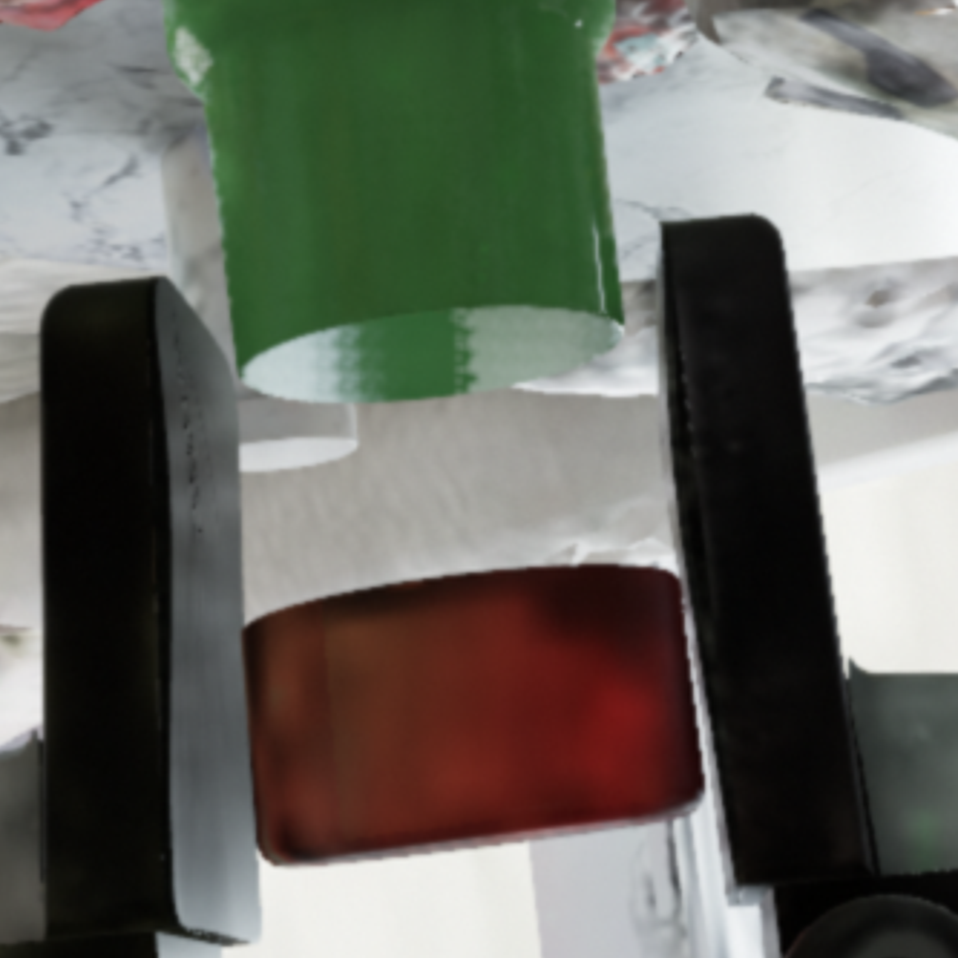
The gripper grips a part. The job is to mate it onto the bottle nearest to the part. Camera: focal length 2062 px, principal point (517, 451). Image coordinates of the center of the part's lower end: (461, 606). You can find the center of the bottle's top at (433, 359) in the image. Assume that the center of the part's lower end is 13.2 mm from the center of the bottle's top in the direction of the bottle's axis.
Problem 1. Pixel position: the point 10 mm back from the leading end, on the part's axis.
(483, 787)
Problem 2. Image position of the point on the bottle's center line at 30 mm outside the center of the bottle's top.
(497, 918)
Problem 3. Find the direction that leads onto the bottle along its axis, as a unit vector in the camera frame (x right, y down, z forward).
[-0.12, -0.98, 0.18]
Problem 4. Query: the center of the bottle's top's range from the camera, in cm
11.3 cm
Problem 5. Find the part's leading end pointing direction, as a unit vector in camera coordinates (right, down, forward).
[-0.12, -0.97, 0.21]
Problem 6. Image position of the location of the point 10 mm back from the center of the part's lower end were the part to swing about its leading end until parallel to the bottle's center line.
(481, 788)
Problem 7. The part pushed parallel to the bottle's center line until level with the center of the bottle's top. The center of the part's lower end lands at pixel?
(434, 375)
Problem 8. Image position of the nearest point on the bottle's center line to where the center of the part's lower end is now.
(460, 598)
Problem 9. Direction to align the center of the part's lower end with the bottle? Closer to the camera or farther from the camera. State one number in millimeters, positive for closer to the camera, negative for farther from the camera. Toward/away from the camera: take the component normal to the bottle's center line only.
4.0
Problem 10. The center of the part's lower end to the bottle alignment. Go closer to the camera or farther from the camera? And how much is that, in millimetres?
4.0 mm closer
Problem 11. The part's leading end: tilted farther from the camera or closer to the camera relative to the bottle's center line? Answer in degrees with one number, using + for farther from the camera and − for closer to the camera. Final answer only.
2
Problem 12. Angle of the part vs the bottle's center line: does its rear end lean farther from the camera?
No
